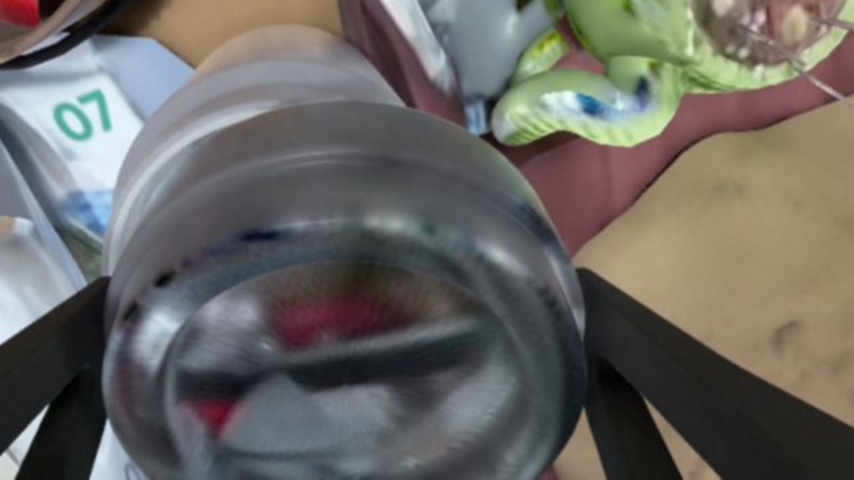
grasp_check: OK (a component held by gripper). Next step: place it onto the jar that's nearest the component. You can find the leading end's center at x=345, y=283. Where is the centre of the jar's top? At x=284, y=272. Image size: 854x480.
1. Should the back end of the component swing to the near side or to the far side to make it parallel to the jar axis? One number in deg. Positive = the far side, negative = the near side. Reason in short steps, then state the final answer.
Leading end at x=345, y=283
20 mm back along its center line: x=345, y=369
If it were straight, that would be at x=355, y=348
The difference has a component of 21.9 px to the far side
At about 5.11 px/mm, that's 21.9 / 5.11 = 4.3 mm
Its back end leans asin(4.3 / 20) = 12° that way, so its leading end points to the near side
Answer: -12

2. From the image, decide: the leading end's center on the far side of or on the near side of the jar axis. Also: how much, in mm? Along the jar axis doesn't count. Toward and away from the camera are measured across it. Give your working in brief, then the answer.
Leading end at x=345, y=283, jar at x=284, y=272
Gap along the axis ≈ 13.4 mm
Pushed straight on, it lands at x=339, y=251
Its miss has a component of 15.9 px to the near side
Scale that way ≈ 4.0 px/mm
Offset = 15.9 / 4.0 = 4.0 mm
Answer: Near side, 4.0 mm

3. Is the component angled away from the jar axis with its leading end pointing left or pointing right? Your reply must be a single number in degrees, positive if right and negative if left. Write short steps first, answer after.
Leading end at x=345, y=283
20 mm back along its center line: x=345, y=369
If it were straight, that would be at x=355, y=348
The difference has a component of 11.0 px left
At about 5.84 px/mm, that's 11.0 / 5.84 = 1.9 mm
Its back end leans asin(1.9 / 20) = 5° that way, so its leading end points right
Answer: +5

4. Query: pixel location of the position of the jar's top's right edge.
x=457, y=256

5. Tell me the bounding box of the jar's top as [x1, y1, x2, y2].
[99, 99, 457, 424]

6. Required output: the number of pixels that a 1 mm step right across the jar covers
4.4

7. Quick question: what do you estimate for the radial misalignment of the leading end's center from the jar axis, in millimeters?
13.5 mm
